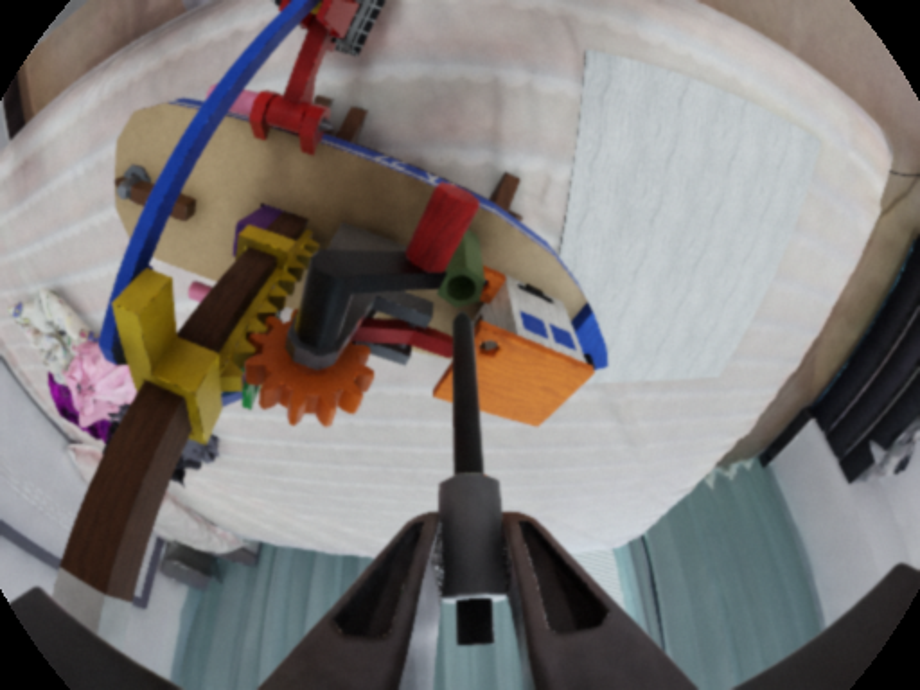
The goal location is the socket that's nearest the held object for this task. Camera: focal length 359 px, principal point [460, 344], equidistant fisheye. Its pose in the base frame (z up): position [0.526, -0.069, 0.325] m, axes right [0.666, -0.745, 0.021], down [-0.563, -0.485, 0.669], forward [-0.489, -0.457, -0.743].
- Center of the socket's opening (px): [461, 288]
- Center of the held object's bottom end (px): [462, 314]
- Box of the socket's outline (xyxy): [446, 275, 475, 300]
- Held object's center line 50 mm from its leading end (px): [466, 404]
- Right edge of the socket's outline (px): [475, 287]
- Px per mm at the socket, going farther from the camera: 1.8
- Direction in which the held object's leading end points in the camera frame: [-0.02, -0.67, 0.74]
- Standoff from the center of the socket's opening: 14.2 mm
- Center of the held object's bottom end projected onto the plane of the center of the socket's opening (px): [461, 296]
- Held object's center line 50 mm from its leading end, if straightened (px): [465, 404]
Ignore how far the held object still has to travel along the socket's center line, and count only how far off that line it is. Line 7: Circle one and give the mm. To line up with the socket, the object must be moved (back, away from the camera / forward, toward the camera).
Forward, toward the camera, 4.6 mm
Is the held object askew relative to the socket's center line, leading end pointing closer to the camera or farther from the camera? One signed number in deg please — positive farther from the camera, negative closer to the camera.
0
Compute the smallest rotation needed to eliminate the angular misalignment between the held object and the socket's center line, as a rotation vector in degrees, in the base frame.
[0, 0, 0]
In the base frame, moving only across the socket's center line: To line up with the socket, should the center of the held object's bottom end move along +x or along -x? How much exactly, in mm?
+x, 3.3 mm
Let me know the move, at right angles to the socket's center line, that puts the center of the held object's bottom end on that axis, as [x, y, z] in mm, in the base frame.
[3.3, 3.2, 0.0]
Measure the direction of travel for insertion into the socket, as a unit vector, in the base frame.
[0.00, 0.00, -1.00]
